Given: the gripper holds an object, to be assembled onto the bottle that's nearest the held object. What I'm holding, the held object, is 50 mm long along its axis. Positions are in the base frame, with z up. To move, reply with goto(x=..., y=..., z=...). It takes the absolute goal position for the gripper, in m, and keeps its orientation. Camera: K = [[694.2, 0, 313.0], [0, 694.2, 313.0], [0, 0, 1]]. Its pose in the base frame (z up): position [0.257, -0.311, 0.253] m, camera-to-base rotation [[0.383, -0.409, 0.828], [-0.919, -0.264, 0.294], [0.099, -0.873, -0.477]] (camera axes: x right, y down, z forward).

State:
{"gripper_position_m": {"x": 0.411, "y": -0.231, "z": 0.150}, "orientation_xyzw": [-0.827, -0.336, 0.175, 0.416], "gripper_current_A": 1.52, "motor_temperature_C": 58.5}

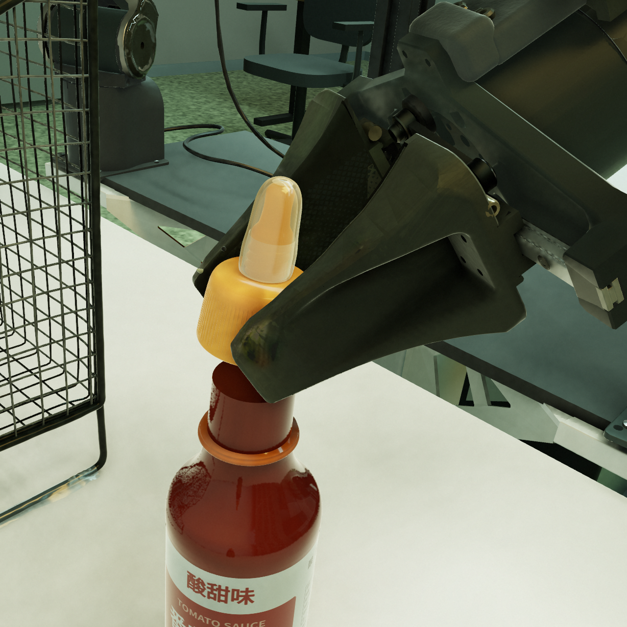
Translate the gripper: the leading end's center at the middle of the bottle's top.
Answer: goto(x=0.404, y=-0.236, z=0.143)
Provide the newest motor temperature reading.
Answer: 58.5 C
